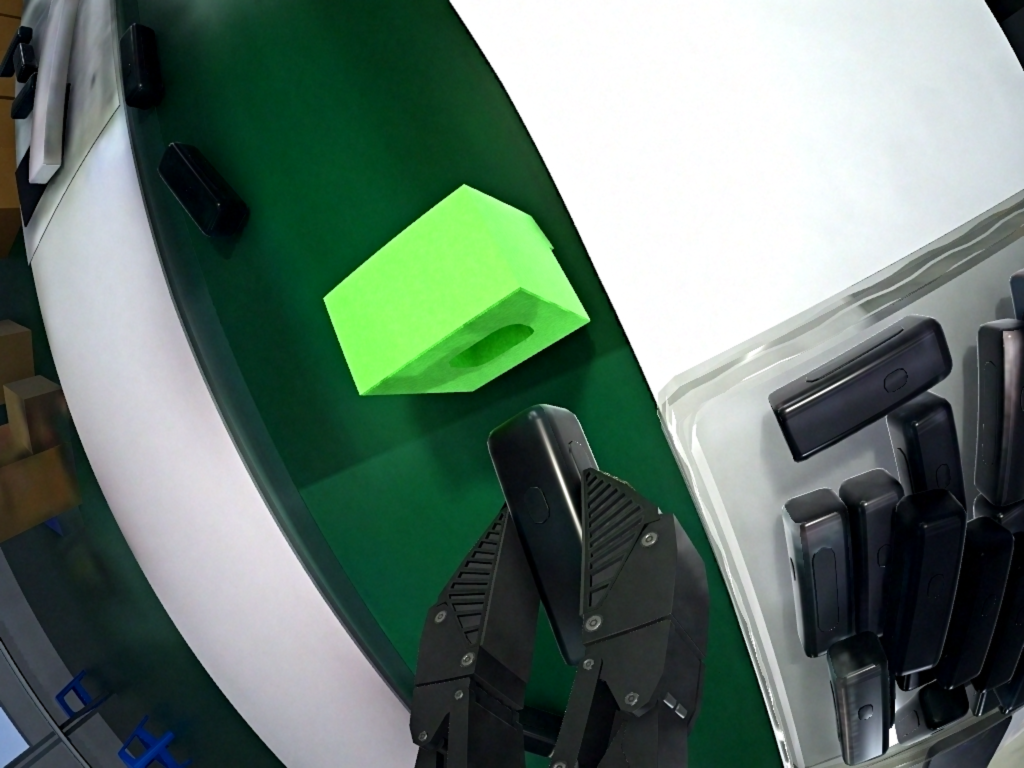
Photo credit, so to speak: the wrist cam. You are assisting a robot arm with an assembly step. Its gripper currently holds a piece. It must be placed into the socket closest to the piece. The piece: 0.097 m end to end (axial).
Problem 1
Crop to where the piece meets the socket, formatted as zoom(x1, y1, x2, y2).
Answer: zoom(330, 260, 650, 580)
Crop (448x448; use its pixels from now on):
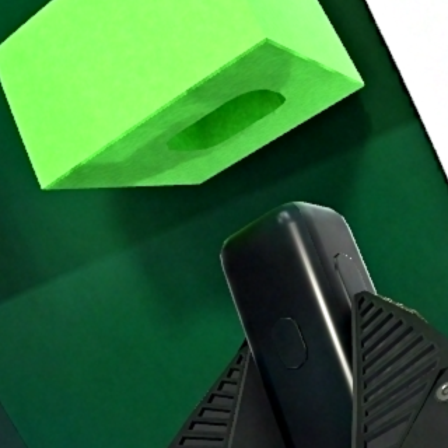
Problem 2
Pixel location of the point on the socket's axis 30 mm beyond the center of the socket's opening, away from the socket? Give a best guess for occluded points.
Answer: (271, 211)
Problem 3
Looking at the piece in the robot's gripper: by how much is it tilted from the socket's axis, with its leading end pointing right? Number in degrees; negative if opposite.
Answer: 5
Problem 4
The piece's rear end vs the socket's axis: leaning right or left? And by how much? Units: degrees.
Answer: Left, 5 deg
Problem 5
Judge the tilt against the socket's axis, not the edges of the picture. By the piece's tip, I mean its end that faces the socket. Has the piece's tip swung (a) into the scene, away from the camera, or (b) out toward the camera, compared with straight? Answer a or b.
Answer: a
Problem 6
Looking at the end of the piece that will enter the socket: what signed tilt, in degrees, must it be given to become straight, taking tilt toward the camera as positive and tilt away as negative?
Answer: 14°
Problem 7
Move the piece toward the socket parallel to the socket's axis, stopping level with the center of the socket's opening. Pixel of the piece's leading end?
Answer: (227, 122)
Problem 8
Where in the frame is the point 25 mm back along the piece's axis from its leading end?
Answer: (308, 303)
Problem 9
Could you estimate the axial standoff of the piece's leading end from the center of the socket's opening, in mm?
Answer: 34.2 mm
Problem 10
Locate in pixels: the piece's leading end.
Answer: (278, 224)
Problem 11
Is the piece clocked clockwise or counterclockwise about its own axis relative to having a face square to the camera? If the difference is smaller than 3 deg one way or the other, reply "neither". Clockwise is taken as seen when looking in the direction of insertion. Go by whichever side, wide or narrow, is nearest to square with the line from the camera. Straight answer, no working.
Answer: Counterclockwise
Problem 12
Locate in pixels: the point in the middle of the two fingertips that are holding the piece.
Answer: (327, 354)
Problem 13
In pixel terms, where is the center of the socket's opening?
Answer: (227, 122)
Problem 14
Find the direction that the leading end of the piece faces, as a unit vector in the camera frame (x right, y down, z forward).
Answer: [-0.32, -0.85, 0.42]
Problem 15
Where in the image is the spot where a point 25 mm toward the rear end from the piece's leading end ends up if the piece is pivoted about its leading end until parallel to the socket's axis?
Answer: (316, 301)
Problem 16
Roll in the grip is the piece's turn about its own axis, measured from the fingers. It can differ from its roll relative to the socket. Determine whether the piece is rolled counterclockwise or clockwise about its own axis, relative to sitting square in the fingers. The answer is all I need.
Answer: Counterclockwise
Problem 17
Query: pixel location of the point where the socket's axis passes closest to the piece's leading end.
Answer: (277, 224)
